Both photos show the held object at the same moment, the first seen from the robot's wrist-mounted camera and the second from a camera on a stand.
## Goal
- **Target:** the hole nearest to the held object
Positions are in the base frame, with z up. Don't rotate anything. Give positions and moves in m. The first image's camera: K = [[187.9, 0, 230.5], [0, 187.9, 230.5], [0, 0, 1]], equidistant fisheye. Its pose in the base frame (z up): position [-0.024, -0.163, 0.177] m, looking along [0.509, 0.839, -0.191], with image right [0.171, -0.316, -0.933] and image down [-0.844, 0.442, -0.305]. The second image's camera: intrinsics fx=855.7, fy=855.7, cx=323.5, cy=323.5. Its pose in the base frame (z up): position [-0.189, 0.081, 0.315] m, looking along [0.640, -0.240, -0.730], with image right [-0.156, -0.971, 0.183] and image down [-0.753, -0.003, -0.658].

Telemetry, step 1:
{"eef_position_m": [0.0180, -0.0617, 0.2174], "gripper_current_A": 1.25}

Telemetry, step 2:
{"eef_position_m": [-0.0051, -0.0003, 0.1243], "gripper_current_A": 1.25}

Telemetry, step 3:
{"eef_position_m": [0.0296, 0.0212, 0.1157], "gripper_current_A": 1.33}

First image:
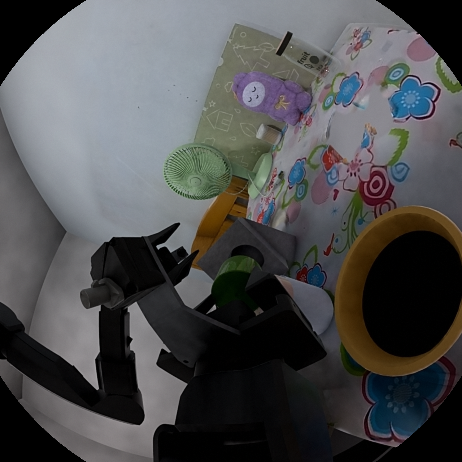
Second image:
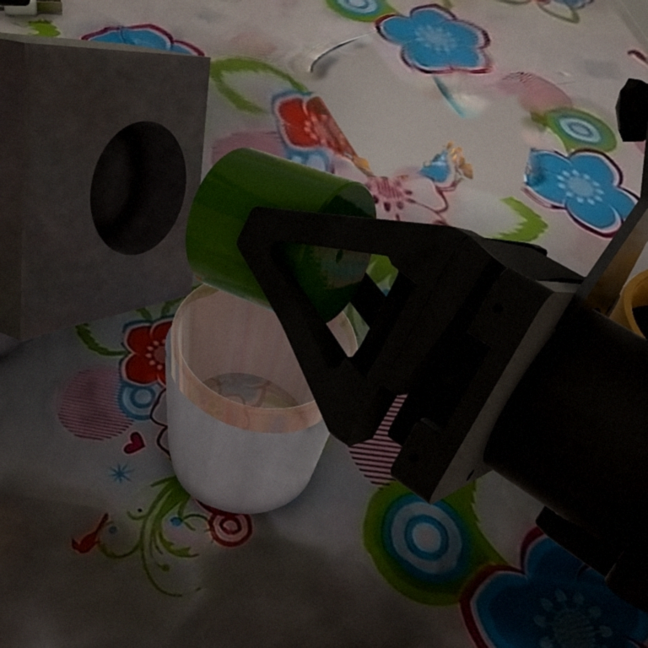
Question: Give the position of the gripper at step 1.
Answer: [0.0180, -0.0617, 0.2174]
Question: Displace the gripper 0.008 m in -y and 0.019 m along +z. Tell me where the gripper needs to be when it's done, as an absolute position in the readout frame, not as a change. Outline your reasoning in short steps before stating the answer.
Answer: Now at [0.0296, 0.0212, 0.1157]
Move by [0.0000, -0.0080, 0.0190]
x: 0.0296 + 0.0000 = 0.0296
y: 0.0212 - 0.0080 = 0.0132
z: 0.1157 + 0.0190 = 0.1347
Answer: [0.0296, 0.0132, 0.1347]
